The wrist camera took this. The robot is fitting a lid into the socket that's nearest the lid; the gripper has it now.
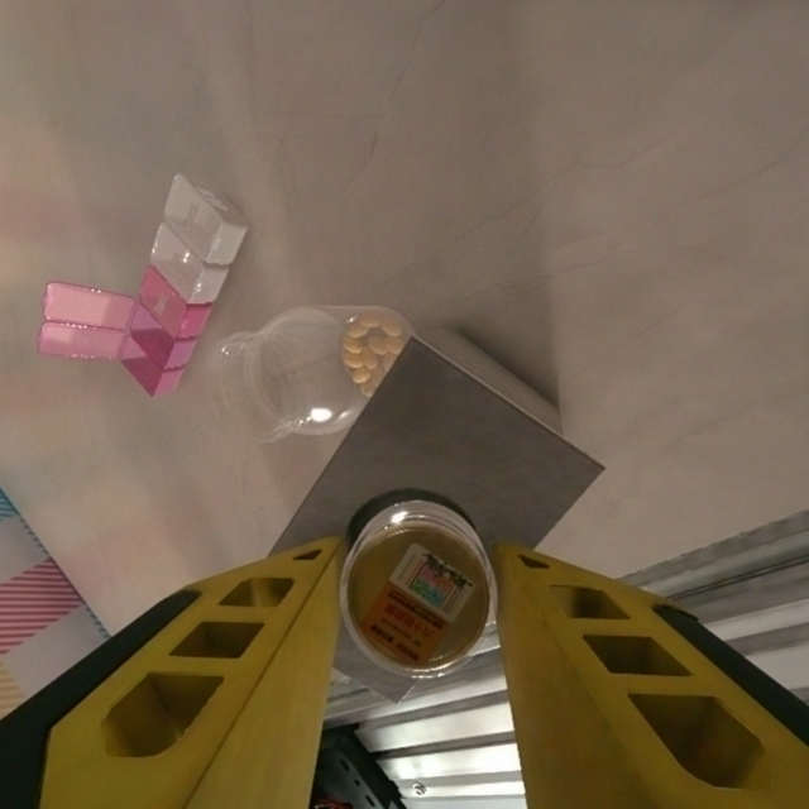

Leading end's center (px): (418, 569)
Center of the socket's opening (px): (411, 551)
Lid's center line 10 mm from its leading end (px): (417, 586)
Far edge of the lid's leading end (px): (416, 639)
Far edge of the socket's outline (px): (409, 609)
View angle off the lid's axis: 23.1°
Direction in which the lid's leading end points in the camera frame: [0.07, 0.06, 1.00]
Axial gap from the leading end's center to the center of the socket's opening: 7.4 mm
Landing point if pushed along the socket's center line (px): (418, 552)
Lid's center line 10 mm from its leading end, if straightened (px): (418, 596)

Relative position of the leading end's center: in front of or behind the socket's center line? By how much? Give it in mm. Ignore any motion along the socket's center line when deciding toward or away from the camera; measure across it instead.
0.2 mm behind

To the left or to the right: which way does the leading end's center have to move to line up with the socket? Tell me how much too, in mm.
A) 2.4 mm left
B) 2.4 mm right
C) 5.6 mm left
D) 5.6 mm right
A

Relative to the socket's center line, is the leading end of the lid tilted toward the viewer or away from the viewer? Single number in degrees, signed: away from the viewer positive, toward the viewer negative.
15.9

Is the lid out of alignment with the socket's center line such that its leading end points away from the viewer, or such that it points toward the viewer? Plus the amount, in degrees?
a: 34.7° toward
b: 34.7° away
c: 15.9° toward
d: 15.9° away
d

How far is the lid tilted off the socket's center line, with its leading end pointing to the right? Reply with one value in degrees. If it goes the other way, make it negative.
1.3
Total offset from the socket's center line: 2.4 mm
